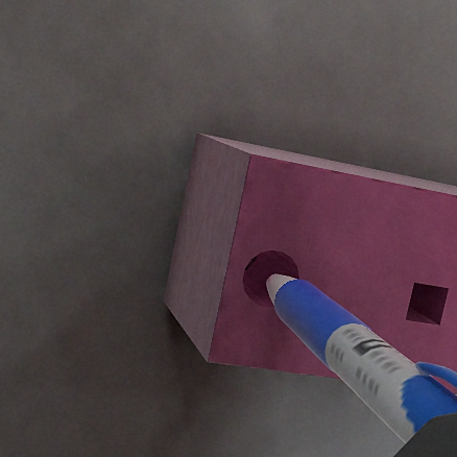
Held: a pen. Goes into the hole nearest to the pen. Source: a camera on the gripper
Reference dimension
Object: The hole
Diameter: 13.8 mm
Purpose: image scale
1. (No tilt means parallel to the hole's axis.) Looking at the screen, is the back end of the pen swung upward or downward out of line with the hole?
upward
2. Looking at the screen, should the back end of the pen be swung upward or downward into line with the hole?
downward
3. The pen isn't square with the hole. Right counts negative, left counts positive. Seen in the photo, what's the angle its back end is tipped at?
3°
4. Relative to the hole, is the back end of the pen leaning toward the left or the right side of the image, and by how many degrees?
Toward the left side, 3 degrees
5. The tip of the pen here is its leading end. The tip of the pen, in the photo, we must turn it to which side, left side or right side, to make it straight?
left
